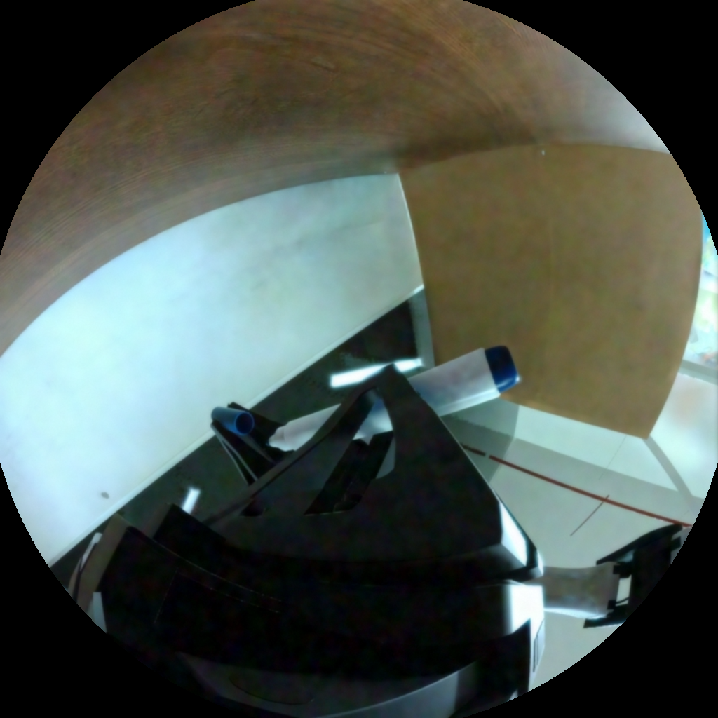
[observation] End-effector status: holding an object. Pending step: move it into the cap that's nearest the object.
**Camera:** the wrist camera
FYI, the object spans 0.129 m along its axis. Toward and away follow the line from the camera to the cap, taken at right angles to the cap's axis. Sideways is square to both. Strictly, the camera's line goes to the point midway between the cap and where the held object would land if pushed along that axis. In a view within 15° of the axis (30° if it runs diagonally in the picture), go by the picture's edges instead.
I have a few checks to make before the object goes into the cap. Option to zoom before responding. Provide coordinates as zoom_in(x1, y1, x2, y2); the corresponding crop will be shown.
zoom_in(220, 390, 320, 490)
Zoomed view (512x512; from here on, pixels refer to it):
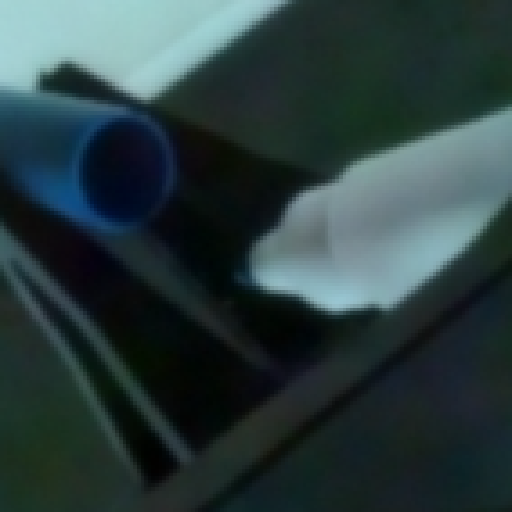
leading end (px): (240, 271)
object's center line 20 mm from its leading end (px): (344, 245)
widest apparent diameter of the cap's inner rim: 106 px
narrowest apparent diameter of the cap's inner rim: 89 px
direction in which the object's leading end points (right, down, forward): [-0.78, 0.36, 0.51]
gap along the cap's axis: 24 mm
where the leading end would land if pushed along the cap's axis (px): (130, 234)
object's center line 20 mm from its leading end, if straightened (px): (358, 307)
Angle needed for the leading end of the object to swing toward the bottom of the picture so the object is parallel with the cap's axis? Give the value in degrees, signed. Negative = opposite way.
-17
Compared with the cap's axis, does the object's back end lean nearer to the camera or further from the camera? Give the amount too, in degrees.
nearer, 8 degrees
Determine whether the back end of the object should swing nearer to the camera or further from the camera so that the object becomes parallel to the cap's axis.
further
